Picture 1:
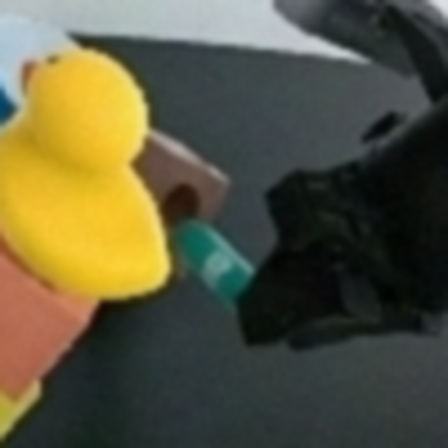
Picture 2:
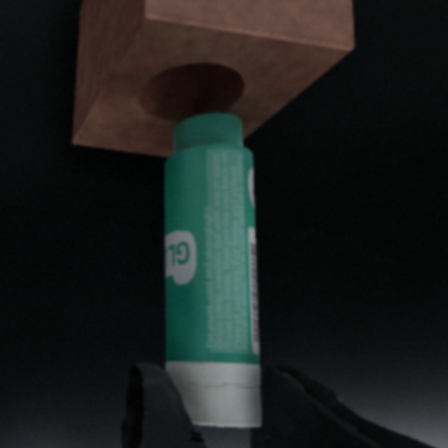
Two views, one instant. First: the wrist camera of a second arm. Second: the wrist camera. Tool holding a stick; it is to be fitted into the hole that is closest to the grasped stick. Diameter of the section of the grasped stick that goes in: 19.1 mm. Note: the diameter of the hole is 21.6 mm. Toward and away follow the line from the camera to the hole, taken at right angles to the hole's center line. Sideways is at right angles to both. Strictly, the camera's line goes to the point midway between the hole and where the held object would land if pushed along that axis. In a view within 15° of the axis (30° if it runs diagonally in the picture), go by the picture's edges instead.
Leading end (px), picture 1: (186,234)
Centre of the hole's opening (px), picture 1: (181,206)
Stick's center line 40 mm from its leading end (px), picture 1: (238,285)
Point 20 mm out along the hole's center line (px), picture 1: (206,228)
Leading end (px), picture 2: (206,128)
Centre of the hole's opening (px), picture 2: (189,94)
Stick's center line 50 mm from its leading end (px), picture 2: (210,339)
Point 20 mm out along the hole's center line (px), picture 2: (188,180)
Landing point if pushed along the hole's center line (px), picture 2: (206,123)
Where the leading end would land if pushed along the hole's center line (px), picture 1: (185,233)
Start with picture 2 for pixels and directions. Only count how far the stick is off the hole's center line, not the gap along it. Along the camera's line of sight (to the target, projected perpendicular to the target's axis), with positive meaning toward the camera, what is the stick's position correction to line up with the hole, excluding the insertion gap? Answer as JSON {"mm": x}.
{"mm": 13.3}
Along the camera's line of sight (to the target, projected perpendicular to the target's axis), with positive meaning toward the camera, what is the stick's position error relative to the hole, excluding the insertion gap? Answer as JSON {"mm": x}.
{"mm": -13.3}
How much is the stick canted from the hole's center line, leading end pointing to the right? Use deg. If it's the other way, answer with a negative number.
-1
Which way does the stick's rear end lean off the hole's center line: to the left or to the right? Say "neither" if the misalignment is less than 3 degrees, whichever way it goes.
neither
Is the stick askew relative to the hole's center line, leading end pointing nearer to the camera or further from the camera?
Nearer
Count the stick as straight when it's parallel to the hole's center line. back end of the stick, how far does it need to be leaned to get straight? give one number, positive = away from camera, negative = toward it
-4°
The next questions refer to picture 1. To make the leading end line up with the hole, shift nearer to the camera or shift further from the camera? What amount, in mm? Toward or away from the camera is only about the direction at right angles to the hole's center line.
Nearer, 11.2 mm
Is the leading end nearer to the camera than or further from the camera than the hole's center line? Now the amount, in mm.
Further, 11.2 mm
